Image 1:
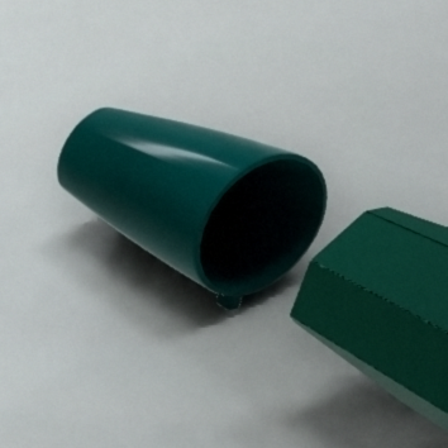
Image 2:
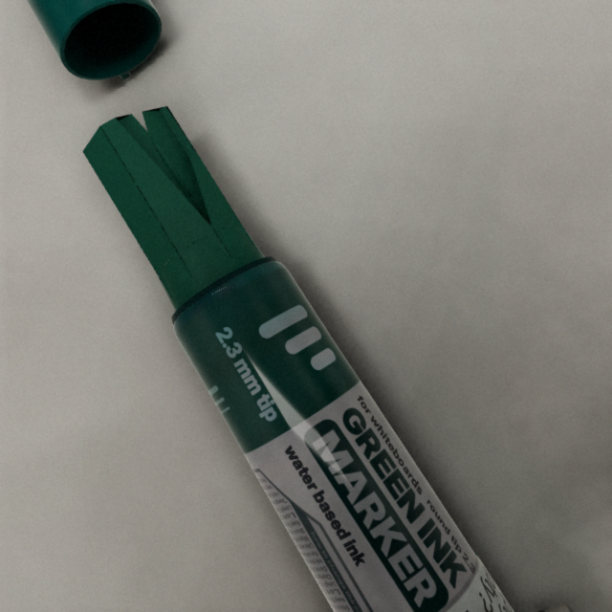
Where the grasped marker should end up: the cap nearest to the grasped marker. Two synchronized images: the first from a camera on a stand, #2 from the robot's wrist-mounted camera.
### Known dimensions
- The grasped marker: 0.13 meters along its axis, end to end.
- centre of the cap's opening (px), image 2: (112, 42)
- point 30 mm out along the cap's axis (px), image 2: (200, 190)
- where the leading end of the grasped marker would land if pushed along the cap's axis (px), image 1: (227, 214)

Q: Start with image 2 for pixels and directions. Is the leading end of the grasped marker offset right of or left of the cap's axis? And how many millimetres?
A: 5.2 mm left
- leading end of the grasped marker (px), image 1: (362, 275)
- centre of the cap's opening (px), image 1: (260, 228)
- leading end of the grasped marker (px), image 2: (129, 135)

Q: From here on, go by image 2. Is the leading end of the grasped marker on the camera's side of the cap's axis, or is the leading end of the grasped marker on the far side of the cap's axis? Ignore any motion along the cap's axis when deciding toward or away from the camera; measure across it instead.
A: camera's side
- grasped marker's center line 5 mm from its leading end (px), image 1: (411, 301)
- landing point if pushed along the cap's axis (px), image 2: (78, 47)
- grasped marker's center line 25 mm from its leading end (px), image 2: (212, 269)

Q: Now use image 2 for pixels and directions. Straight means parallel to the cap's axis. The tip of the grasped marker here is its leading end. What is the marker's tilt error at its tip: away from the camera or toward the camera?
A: The tip is off by 3.5° toward the camera.

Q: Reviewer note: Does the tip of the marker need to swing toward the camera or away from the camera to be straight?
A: The tip needs to swing 3.5° away from the camera.
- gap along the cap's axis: 17.6 mm
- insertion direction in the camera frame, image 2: [-0.51, -0.85, 0.14]

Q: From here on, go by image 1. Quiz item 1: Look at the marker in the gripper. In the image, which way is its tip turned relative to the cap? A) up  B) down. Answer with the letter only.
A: A

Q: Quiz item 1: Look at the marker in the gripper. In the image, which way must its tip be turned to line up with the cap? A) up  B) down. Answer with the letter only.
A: B
